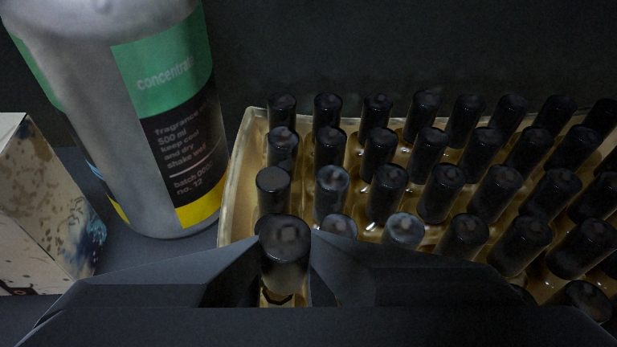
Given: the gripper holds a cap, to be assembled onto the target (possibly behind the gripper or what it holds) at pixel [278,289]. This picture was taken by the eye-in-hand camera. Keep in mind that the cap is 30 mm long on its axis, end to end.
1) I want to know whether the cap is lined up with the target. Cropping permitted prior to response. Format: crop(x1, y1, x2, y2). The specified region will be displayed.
crop(230, 200, 350, 320)
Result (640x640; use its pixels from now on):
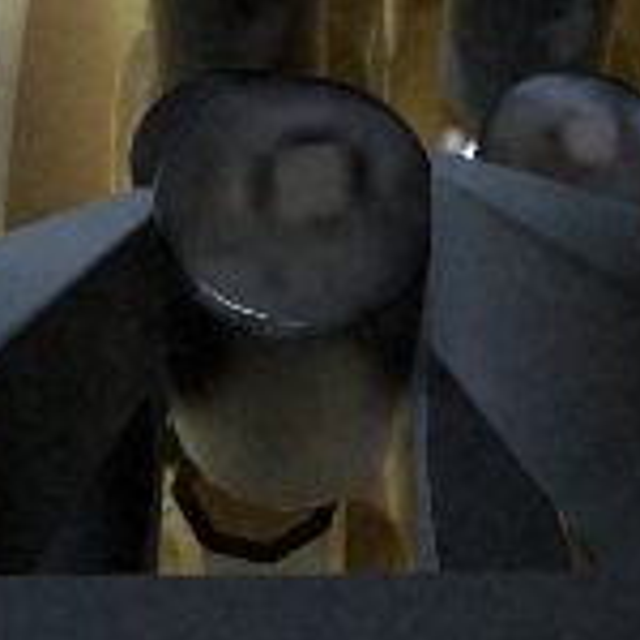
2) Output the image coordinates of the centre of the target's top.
(257, 479)
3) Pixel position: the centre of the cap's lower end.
(290, 394)
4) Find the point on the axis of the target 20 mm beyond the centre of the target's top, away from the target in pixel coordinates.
(250, 340)
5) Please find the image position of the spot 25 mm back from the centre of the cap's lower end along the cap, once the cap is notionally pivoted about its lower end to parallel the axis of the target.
(285, 196)
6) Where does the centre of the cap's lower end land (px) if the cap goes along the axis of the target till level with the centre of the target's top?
(291, 437)
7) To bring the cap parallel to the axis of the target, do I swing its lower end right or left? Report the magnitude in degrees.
Right, 1°
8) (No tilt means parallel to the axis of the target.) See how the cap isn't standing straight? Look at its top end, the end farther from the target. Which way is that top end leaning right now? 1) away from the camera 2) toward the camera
2
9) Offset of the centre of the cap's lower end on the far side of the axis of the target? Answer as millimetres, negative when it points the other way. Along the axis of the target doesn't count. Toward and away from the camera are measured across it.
3
